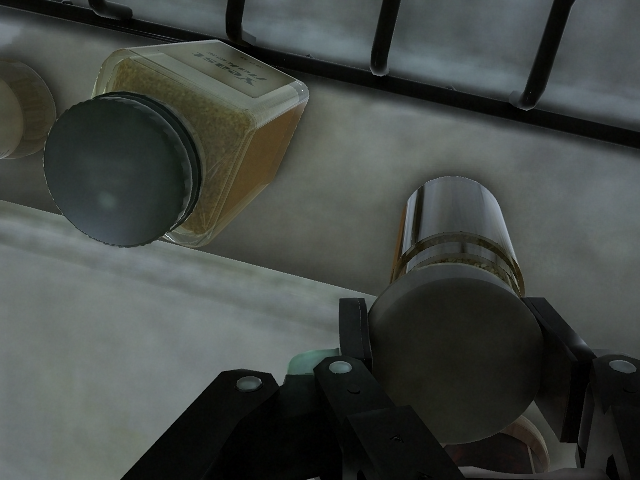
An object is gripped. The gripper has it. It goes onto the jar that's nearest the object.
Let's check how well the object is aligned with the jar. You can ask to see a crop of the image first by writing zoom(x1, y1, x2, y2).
zoom(290, 130, 620, 460)
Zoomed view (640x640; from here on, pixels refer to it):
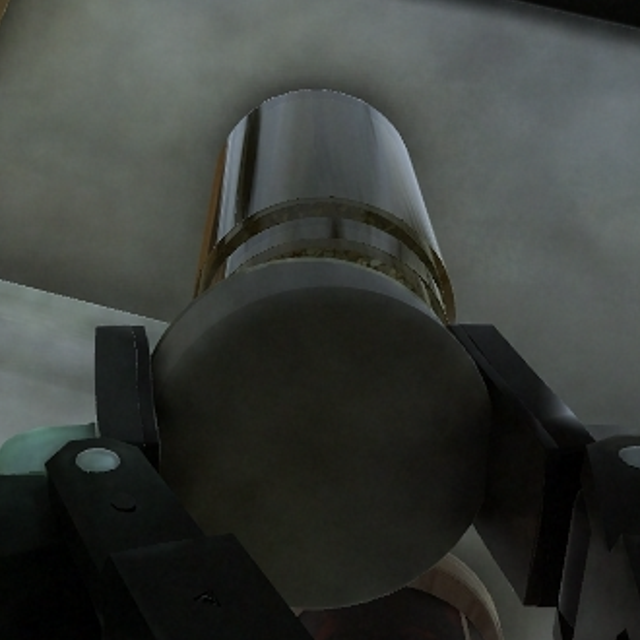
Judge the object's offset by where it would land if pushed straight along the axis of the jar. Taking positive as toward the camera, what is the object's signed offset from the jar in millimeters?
+3.3 mm
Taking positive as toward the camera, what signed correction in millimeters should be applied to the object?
-3.3 mm
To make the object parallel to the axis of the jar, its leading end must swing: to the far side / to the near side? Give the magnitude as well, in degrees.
near side, 6 degrees
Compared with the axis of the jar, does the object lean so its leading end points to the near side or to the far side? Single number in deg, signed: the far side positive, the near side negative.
6
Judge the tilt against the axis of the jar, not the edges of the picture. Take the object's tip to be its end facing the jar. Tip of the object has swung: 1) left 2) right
1
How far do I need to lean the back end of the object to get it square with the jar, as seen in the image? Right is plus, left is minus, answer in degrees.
-11°
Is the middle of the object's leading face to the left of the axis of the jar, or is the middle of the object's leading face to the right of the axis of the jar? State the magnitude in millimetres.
left, 3.6 mm
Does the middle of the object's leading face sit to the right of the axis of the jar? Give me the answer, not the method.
no
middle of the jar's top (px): (323, 353)
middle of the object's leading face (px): (300, 413)
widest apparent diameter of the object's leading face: 330 px
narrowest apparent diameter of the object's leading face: 301 px
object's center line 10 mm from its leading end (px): (315, 444)
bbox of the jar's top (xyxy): [198, 237, 453, 460]
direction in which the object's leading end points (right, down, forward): [0.01, -0.23, 0.97]
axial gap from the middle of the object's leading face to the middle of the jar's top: 24.4 mm
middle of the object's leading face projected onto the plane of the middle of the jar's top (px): (299, 334)
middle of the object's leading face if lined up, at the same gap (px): (328, 434)
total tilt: 12 degrees
